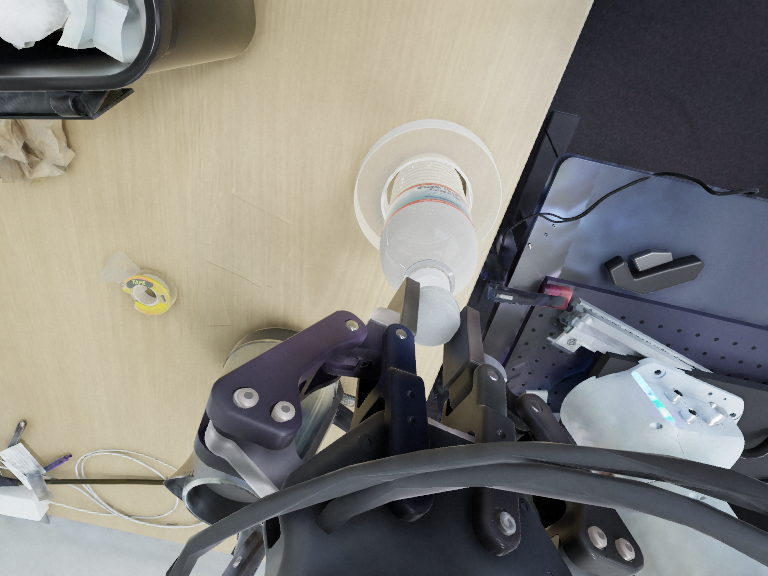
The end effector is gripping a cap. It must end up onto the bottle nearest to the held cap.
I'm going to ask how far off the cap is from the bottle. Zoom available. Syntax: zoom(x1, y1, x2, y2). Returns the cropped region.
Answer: zoom(360, 260, 480, 380)
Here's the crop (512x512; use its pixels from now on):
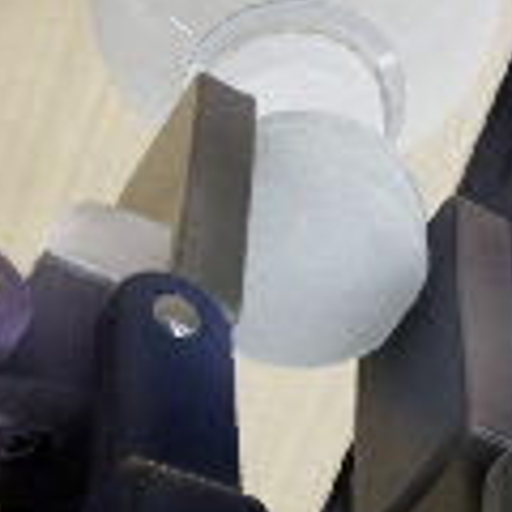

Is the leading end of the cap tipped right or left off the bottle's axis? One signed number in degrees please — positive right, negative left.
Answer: -1.5

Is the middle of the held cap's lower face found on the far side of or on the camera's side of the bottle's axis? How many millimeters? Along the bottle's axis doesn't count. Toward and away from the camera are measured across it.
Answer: 2.1 mm to the camera's side

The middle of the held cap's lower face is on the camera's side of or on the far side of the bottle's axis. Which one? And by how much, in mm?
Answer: 2.1 mm to the camera's side

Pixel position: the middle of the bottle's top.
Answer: (294, 144)

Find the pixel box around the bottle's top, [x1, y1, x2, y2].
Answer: [205, 67, 384, 218]

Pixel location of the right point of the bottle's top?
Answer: (385, 143)

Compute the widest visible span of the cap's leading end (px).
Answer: 248

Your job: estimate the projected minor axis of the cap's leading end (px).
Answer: 210

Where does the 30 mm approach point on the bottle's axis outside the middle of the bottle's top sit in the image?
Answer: (297, 288)

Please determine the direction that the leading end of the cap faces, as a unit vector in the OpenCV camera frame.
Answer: [0.07, -0.46, 0.88]

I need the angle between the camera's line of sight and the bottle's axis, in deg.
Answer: 31.5

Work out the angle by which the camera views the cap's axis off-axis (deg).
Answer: 31.0

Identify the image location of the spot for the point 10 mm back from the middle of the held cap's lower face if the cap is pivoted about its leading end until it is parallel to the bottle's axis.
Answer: (300, 269)

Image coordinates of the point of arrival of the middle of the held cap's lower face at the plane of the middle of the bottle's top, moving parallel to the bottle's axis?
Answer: (297, 130)

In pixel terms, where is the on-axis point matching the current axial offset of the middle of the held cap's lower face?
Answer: (296, 233)

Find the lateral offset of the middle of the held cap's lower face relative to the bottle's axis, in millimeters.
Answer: 2.2
